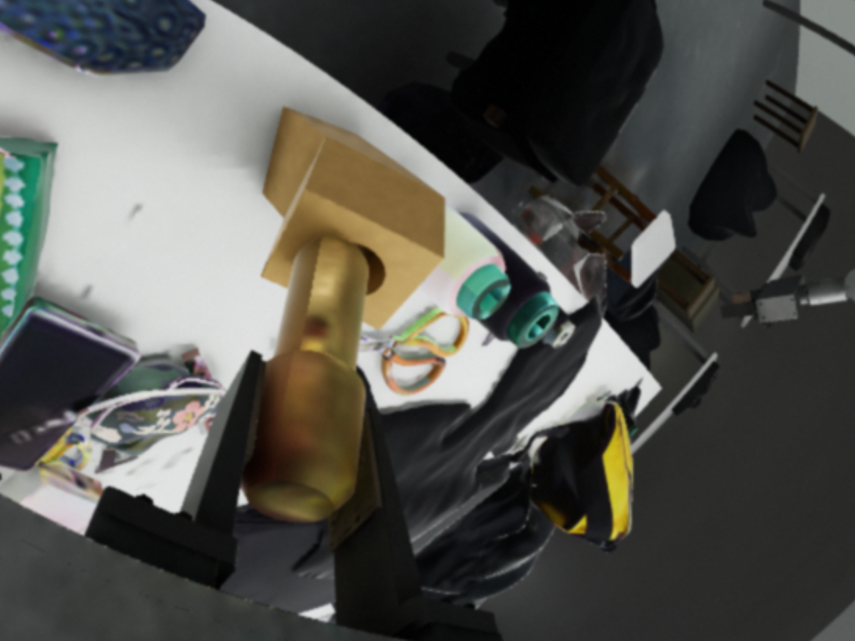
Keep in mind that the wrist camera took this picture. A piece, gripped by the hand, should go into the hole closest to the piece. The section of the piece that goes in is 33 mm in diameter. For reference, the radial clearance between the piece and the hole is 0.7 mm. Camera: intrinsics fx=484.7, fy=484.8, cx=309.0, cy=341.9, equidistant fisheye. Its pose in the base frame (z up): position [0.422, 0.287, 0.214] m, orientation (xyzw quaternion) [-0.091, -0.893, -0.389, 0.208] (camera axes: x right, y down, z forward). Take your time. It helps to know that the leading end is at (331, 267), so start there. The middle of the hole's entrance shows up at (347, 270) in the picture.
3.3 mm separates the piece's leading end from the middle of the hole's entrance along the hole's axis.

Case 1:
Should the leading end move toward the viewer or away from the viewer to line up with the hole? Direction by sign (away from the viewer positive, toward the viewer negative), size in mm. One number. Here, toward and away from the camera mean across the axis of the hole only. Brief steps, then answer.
Leading end at (331, 267), hole at (347, 270)
Gap along the axis ≈ 3.3 mm
Pushed straight in, it lands at (332, 262)
Its miss has a component of 4.7 px toward the viewer
Scale that way ≈ 1.62 px/mm
Offset = 4.7 / 1.62 = 2.9 mm
Answer: 2.9

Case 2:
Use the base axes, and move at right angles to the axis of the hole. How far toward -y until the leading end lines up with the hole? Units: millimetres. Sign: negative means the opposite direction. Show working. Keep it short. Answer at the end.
Move to the right ≈ 7.3 mm, along [-0.78, 0.15, 0.60]
Move away from the viewer ≈ 2.9 mm, along [0.07, 0.99, -0.16]
y: 7.3 × 0.15 + 2.9 × 0.99 = 4.0 mm
Answer: -4.0

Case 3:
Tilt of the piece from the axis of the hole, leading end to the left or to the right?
Left

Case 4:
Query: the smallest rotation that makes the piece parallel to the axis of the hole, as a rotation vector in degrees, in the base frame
[-7, 5, 5]

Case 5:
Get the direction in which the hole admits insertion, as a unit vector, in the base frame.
[-0.62, -0.08, -0.78]

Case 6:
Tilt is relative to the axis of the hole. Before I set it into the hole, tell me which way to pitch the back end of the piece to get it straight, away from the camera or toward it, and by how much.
Away from the camera by 9°

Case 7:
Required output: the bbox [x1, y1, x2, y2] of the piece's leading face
[295, 235, 368, 296]

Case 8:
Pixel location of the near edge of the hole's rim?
(355, 242)

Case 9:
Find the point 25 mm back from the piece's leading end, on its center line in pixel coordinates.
(325, 302)

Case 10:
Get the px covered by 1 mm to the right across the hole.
2.2

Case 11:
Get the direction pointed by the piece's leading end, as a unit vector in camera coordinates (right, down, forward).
[0.13, -0.68, 0.72]

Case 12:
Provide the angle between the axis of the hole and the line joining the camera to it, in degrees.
44°

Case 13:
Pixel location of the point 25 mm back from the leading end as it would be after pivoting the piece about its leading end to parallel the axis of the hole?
(320, 308)

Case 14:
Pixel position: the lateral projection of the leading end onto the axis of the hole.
(346, 275)
